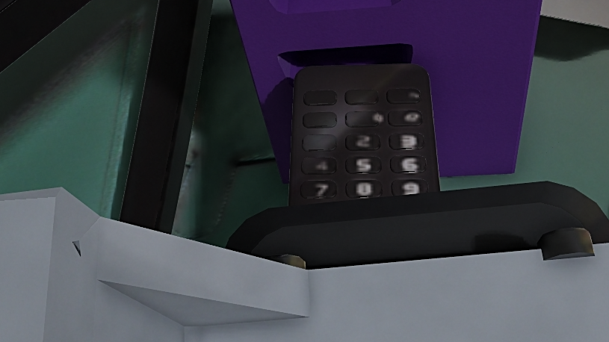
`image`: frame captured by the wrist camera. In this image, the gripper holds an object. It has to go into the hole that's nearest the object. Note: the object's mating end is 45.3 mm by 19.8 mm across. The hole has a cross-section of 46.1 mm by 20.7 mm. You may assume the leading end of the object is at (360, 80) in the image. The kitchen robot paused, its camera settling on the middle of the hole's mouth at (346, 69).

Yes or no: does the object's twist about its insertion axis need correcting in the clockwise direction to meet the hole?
No
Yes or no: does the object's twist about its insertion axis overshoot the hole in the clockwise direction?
Yes
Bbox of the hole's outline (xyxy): [277, 43, 412, 92]
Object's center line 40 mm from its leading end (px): (363, 177)
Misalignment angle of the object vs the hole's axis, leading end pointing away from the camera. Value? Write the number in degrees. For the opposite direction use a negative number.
-4
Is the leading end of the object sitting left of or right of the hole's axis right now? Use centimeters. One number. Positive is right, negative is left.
0.5
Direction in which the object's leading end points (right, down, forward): [0.02, -0.84, 0.55]
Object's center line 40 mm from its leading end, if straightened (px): (360, 172)
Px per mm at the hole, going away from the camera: 2.1
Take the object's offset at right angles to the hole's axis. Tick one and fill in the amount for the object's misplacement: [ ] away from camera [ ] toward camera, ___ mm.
Away from camera, 2 mm
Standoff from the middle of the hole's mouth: 0.3 cm
